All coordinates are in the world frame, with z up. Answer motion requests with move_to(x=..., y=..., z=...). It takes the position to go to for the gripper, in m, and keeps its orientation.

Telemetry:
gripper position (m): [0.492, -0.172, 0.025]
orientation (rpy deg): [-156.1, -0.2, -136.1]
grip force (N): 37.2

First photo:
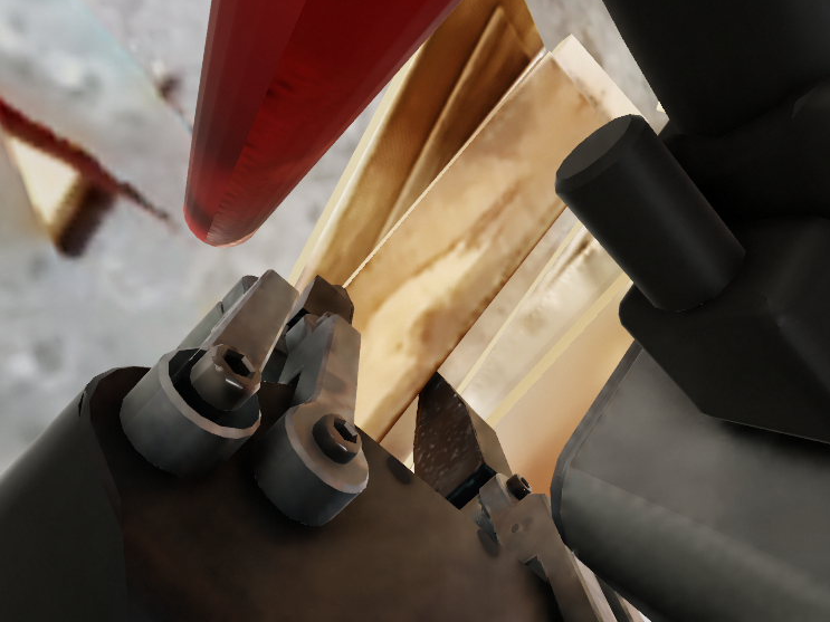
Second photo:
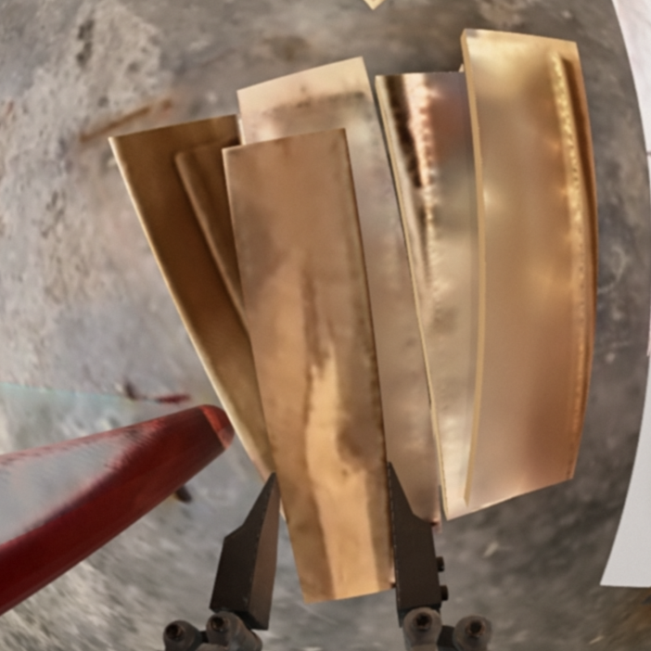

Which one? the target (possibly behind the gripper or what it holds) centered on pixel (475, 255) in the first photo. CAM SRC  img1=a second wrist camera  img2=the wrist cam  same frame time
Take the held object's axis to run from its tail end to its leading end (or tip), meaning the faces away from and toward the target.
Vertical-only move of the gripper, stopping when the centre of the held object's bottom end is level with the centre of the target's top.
move_to(x=0.492, y=-0.172, z=0.014)
